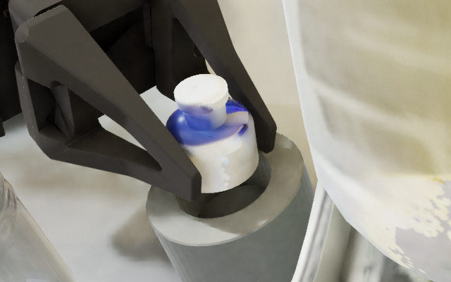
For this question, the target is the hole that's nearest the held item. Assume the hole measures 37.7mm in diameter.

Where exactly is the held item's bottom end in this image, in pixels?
(214, 163)
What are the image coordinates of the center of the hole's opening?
(222, 181)
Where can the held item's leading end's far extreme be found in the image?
(203, 137)
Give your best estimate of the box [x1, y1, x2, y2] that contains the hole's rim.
[175, 148, 271, 218]
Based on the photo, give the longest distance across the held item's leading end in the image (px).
89
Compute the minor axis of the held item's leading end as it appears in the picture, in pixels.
56
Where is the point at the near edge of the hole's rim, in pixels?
(236, 212)
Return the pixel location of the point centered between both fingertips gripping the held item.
(237, 164)
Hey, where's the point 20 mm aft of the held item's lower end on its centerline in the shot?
(205, 119)
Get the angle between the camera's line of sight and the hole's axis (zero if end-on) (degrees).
51
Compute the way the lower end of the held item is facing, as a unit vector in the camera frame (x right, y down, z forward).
[0.15, 0.77, 0.61]
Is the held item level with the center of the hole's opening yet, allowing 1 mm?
no
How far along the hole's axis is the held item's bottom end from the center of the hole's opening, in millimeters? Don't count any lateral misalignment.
9.4 mm
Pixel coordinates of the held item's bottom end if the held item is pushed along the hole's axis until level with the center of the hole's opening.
(222, 181)
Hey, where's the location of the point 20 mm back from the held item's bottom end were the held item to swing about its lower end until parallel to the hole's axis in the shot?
(196, 121)
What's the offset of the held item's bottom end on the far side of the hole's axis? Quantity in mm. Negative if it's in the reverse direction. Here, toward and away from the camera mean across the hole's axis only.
0.2
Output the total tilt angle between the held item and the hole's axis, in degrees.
9
